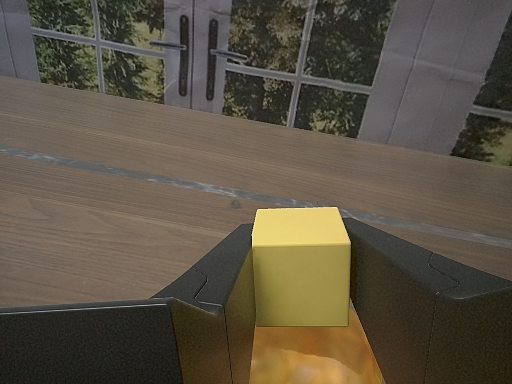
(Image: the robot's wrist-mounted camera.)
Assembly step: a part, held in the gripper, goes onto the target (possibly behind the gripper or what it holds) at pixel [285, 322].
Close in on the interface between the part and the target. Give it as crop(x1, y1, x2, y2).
crop(210, 164, 430, 384)
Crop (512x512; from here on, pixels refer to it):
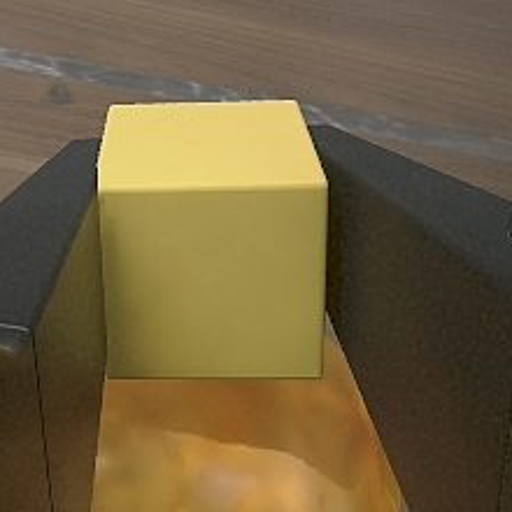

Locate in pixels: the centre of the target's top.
(176, 368)

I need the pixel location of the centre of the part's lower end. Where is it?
(209, 317)

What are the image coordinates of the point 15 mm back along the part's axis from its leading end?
(206, 211)

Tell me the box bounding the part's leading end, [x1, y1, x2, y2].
[104, 264, 324, 382]

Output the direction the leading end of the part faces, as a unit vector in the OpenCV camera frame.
[0.06, 0.95, 0.31]

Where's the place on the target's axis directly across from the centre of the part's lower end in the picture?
(186, 328)

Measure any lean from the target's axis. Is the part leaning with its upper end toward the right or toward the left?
Its upper end is leaning toward the left.

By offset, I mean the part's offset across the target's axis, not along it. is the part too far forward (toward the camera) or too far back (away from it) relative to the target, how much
too far back, 3 mm

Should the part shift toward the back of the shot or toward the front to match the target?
Toward the front

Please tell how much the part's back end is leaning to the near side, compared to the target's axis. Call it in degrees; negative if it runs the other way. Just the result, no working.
-7

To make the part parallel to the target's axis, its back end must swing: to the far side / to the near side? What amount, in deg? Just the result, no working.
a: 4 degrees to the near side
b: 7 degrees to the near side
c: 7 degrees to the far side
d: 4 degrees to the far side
b

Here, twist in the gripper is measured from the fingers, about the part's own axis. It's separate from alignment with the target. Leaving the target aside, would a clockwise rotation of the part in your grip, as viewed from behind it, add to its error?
Yes
